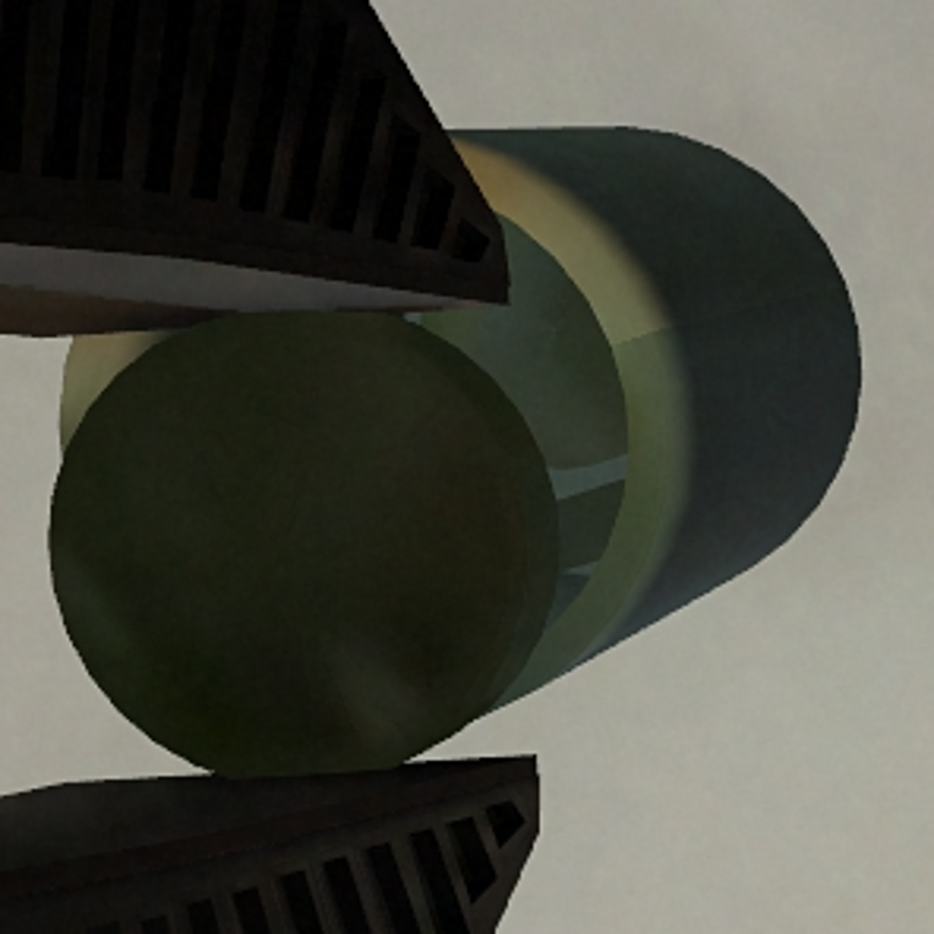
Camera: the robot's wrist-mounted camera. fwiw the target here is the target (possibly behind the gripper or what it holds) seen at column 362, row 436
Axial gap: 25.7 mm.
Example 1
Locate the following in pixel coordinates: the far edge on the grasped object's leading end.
(110, 602)
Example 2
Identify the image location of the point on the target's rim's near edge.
(616, 358)
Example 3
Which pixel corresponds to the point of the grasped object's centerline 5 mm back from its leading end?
(296, 547)
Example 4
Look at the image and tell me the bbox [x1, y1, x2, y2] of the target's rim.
[97, 173, 628, 695]
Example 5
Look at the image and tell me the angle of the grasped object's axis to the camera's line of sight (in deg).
22°
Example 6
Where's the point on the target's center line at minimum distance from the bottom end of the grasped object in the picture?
(214, 476)
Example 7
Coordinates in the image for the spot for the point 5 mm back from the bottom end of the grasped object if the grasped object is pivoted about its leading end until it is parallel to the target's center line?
(299, 546)
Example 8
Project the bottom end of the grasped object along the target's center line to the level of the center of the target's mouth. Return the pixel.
(464, 489)
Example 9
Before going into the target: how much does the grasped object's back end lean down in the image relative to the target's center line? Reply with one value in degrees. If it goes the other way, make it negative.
0
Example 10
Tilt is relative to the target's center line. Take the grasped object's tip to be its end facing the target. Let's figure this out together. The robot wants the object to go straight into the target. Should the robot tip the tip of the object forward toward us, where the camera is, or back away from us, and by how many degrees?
Back away from us, 2 degrees.
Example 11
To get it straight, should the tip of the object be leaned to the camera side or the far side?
Lean it 2° to the far side.
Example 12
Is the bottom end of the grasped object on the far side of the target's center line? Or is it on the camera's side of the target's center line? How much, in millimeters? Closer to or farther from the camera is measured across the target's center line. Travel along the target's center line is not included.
camera's side, 5 mm
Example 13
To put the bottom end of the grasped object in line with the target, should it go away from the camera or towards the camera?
away
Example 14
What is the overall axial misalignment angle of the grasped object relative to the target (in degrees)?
2°
